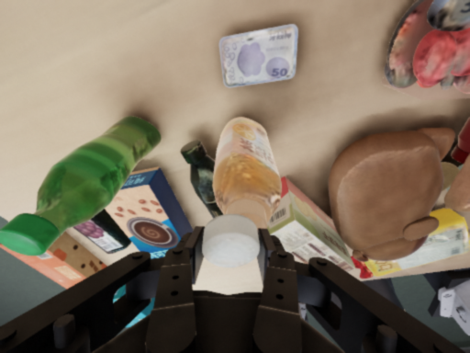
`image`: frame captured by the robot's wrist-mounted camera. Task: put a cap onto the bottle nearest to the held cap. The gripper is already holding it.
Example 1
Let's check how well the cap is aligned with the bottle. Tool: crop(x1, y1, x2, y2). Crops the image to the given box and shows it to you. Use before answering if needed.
crop(180, 180, 310, 310)
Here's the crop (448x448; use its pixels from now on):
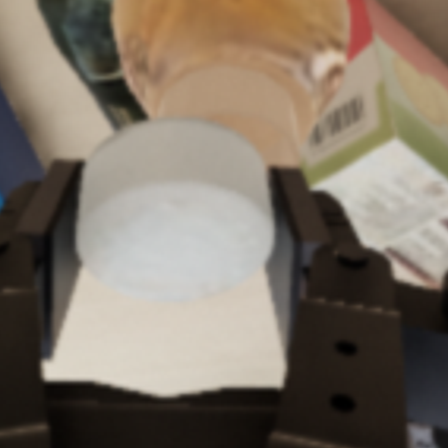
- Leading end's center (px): [173, 179]
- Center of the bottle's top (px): [226, 162]
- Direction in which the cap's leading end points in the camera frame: [-0.04, -0.59, 0.81]
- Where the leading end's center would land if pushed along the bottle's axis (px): [176, 147]
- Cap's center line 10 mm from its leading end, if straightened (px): [170, 219]
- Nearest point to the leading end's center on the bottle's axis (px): [226, 194]
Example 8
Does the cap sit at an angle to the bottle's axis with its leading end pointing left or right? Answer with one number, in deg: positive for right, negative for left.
-5
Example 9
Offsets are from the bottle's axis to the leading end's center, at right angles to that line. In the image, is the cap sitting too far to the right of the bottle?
No
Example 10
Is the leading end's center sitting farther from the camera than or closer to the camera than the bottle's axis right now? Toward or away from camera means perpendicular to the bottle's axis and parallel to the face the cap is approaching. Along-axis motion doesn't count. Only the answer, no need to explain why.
Closer
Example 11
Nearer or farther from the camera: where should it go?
farther
